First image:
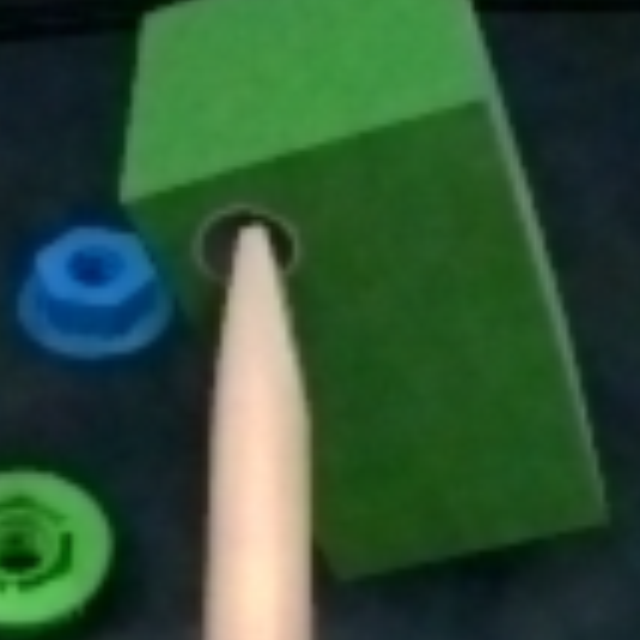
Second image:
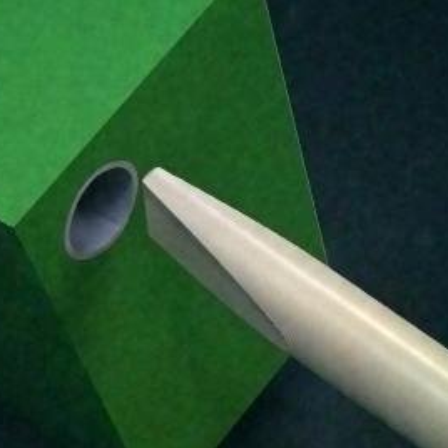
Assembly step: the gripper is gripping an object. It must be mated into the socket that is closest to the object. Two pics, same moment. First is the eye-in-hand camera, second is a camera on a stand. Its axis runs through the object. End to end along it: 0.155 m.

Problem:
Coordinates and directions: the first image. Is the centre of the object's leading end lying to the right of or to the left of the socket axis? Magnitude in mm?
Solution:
right, 2.3 mm
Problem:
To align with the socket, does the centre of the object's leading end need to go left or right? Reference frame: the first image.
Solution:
left
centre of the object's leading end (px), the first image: [263, 256]
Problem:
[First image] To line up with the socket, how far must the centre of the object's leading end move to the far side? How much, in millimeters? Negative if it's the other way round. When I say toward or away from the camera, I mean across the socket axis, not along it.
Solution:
4.6
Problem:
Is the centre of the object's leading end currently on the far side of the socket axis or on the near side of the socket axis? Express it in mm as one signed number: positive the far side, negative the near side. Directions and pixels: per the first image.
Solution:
-4.6
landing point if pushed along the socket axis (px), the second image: [113, 177]
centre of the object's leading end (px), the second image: [150, 199]
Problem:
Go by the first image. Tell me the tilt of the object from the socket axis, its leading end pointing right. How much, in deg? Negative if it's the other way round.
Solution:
1
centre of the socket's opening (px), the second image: [101, 210]
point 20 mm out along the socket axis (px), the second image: [213, 278]
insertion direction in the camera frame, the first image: [-0.01, -0.78, 0.63]
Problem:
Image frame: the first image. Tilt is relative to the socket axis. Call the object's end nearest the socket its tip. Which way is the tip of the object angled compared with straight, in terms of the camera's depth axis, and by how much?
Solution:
Toward the camera, 5°
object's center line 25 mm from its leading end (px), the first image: [261, 399]
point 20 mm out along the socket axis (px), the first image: [246, 346]
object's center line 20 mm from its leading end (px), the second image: [263, 278]
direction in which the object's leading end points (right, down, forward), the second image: [-0.74, -0.54, 0.41]
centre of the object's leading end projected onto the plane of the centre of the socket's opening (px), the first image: [263, 224]
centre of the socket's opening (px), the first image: [246, 249]
